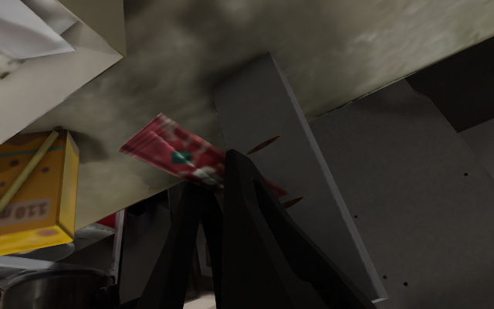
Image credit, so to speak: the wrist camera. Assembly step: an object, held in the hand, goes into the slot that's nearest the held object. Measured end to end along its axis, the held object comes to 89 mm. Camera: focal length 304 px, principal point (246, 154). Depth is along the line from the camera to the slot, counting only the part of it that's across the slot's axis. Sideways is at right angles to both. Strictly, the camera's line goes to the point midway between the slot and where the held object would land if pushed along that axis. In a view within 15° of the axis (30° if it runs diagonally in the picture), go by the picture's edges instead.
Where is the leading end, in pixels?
(271, 201)
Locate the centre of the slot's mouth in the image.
(283, 206)
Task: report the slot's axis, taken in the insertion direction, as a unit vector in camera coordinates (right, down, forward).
[0.51, 0.36, 0.78]
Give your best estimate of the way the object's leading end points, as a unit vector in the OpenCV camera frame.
[0.58, 0.38, 0.72]
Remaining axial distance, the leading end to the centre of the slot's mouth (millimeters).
10.1 mm
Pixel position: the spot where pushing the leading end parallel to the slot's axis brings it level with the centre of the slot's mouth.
(278, 206)
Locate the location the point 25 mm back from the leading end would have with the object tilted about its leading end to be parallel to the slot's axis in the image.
(248, 189)
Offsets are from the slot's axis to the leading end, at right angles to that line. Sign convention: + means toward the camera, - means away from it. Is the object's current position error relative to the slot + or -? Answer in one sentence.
The error is -.
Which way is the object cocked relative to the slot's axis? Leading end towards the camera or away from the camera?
Towards
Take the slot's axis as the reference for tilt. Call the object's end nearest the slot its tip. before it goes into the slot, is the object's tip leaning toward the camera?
yes
